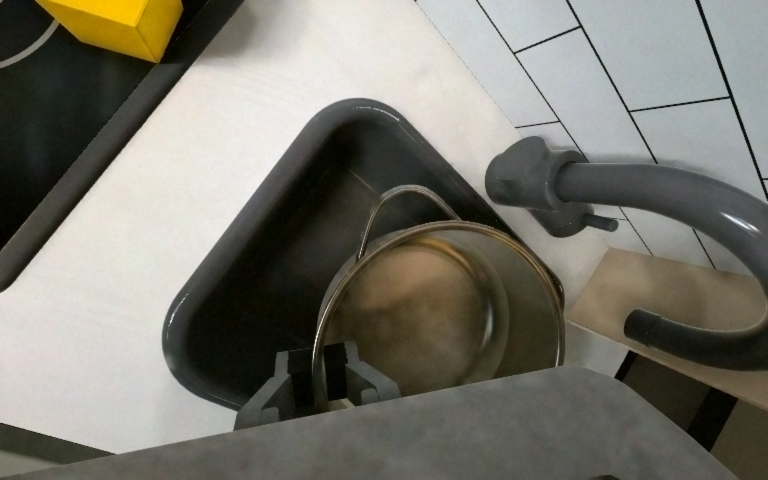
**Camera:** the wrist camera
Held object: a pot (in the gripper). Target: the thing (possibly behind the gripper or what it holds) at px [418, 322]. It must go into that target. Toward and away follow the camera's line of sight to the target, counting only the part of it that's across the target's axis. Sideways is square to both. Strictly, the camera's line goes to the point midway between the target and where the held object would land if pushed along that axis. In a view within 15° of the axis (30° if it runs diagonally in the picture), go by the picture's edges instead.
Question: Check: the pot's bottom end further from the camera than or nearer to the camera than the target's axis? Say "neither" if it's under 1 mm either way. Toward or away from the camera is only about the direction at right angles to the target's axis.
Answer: nearer
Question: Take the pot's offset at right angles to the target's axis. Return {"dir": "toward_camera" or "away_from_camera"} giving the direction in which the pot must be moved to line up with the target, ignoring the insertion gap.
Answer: {"dir": "away_from_camera"}
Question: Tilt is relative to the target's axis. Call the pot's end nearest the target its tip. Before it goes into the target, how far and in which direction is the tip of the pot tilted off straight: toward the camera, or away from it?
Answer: 12° away from the camera
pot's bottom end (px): (411, 322)
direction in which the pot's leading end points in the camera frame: [-0.25, -0.07, 0.97]
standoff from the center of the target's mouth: 9 mm
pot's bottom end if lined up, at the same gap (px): (426, 328)
